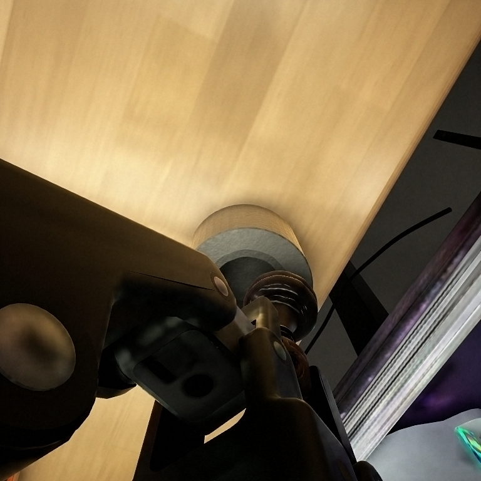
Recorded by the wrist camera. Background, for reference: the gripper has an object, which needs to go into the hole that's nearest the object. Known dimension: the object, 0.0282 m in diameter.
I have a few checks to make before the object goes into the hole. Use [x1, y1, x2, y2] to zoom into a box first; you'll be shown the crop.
[180, 190, 410, 420]
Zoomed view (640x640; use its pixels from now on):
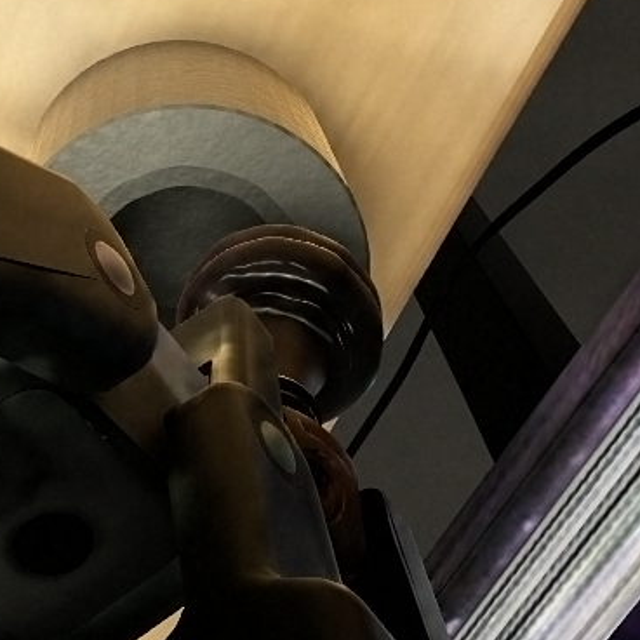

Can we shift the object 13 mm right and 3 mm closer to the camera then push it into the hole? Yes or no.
No. That move goes the wrong way. Tilt the object's back end 10° right and 4° farther from the camera, pivoting on its leading end. Move the object 13 mm left and 3 mm closer to the camera. Then push it straight in.

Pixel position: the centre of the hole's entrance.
(185, 280)

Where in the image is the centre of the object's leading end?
(280, 312)

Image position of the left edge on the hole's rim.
(84, 296)

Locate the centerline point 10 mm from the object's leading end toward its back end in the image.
(276, 347)

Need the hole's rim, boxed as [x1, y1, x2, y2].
[84, 186, 287, 368]

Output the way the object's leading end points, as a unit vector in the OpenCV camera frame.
[0.15, -0.31, 0.94]

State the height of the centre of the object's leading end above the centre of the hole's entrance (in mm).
9

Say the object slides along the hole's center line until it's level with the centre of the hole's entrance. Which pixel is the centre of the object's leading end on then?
(273, 282)

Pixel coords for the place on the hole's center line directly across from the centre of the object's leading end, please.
(188, 310)
